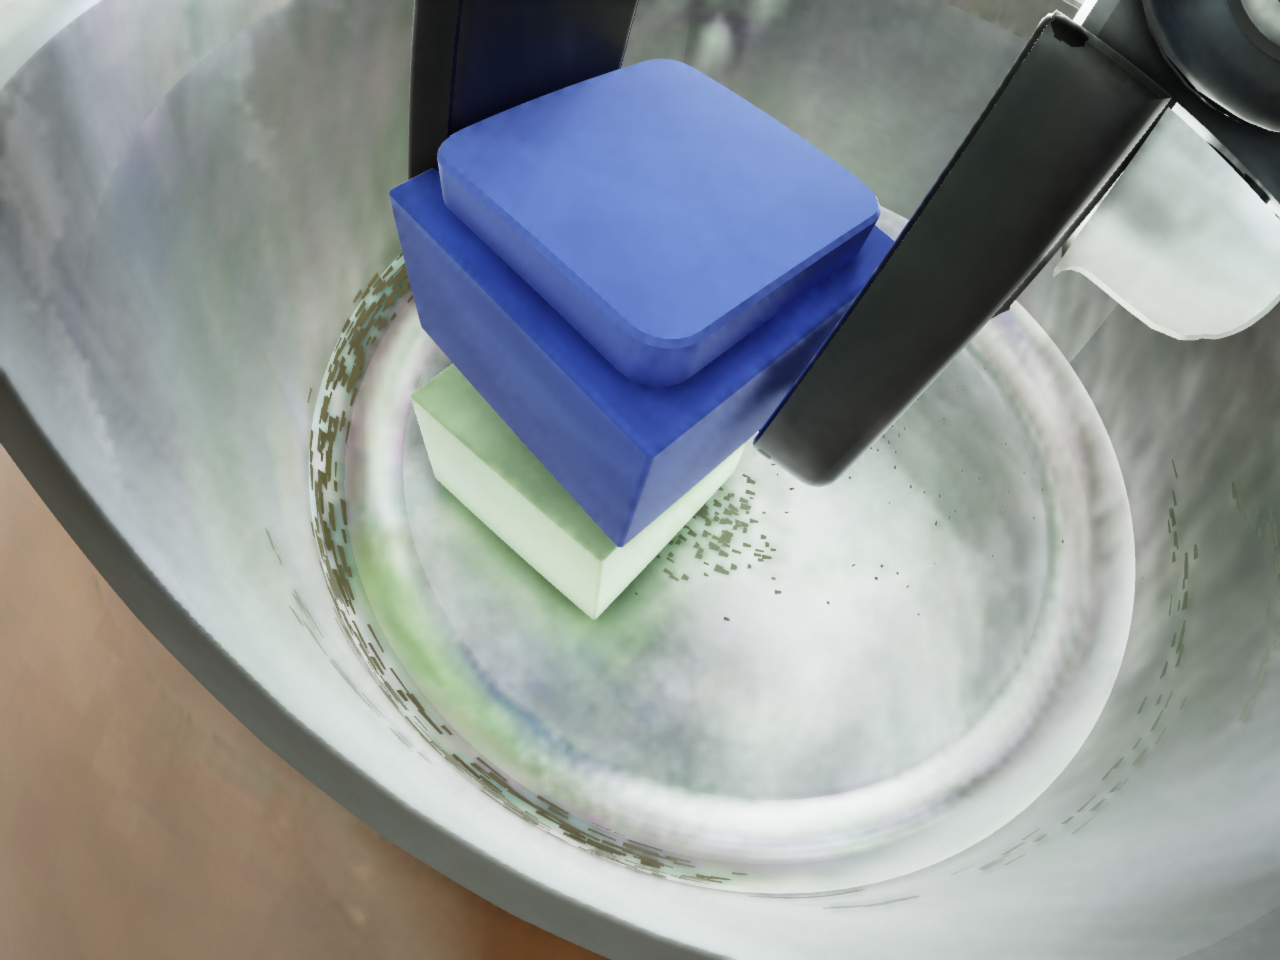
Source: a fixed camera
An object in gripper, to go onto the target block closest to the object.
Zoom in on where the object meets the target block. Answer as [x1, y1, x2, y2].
[200, 0, 990, 790]
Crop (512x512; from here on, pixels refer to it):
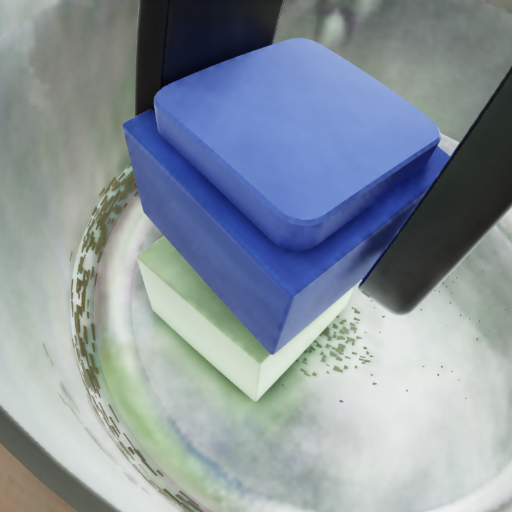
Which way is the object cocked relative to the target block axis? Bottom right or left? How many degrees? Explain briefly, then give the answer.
Bottom at [279, 222]
20 mm back along its center line: [297, 127]
If it were straight, that would be at [296, 113]
The difference has a component of 2.9 px right
At about 8.11 px/mm, that's 2.9 / 8.11 = 0.4 mm
Its top leans asin(0.4 / 20) = 1° that way, so its bottom points left
=> 1° left
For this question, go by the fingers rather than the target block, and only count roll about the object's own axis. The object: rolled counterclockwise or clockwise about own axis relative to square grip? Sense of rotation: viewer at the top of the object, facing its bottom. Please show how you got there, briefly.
Across its bottom, its midline runs from [218, 166] to [349, 290]
Square in the fingers, that would run from [207, 173] to [359, 279]
So it's rolled about 10° clockwise
=> clockwise
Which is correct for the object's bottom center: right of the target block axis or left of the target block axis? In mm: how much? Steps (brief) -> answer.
Bottom at [279, 222], target block at [254, 252]
Gap along the axis ≈ 11.0 mm
Pushed straight on, it lands at [272, 264]
Its miss has a component of 19.8 px right
Scale that way ≈ 5.46 px/mm
Offset = 19.8 / 5.46 = 3.6 mm
=> 3.6 mm right
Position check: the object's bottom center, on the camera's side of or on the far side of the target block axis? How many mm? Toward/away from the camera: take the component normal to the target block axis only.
2.4 mm to the camera's side
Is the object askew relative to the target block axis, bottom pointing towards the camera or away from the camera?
away
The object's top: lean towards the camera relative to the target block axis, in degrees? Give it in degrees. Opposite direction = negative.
+9
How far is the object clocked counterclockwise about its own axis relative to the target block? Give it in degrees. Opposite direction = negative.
-6
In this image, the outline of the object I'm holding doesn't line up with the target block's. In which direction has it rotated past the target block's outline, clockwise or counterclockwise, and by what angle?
Clockwise, 6°.
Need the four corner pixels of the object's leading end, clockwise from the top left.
[142, 211], [284, 130], [409, 238], [271, 356]
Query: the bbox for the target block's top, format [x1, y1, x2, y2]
[133, 175, 370, 364]
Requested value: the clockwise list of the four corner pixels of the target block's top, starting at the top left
[133, 253], [251, 175], [370, 254], [260, 364]
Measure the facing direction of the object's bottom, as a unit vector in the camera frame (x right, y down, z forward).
[-0.12, 0.39, 0.91]
